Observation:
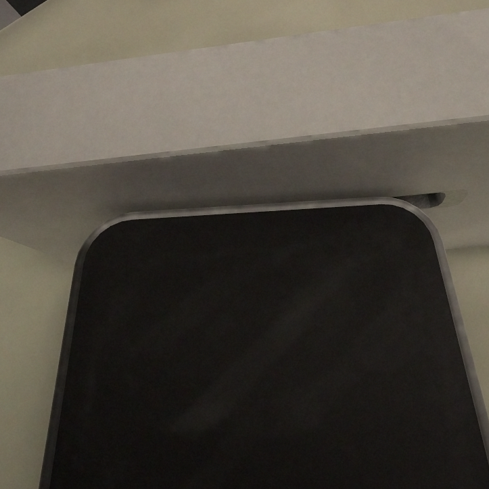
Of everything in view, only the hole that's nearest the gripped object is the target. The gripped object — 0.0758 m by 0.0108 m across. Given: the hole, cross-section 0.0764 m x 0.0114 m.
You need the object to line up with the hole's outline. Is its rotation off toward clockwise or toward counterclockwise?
It's off toward clockwise.
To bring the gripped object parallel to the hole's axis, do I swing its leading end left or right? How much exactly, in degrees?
Right, 0.2°
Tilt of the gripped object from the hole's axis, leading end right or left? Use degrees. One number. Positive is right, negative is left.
-0.2
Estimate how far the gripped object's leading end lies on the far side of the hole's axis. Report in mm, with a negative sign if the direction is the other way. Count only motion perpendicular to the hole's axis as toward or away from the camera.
-10
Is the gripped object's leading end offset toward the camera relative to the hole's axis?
Yes
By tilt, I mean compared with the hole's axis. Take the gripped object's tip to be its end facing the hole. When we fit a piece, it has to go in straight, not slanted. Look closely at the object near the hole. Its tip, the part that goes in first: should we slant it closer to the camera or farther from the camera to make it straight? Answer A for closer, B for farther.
A
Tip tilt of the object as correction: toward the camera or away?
As correction, the tip should be tilted 7.1° toward the camera.
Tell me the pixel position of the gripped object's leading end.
[257, 210]
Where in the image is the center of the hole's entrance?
[281, 215]
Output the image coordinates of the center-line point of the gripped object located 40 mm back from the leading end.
[266, 415]
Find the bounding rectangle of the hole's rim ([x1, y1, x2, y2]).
[125, 193, 445, 233]
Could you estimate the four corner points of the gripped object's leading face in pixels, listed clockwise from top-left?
[107, 209], [404, 190], [395, 210], [121, 227]
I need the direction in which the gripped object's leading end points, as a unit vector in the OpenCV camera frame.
[-0.05, -0.85, 0.53]
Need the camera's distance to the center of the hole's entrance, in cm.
11.8 cm
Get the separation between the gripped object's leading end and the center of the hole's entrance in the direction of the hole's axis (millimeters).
2 mm
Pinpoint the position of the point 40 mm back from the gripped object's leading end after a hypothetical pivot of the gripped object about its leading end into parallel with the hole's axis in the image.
[266, 414]
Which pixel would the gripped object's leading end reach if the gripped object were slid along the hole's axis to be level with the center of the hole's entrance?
[256, 203]
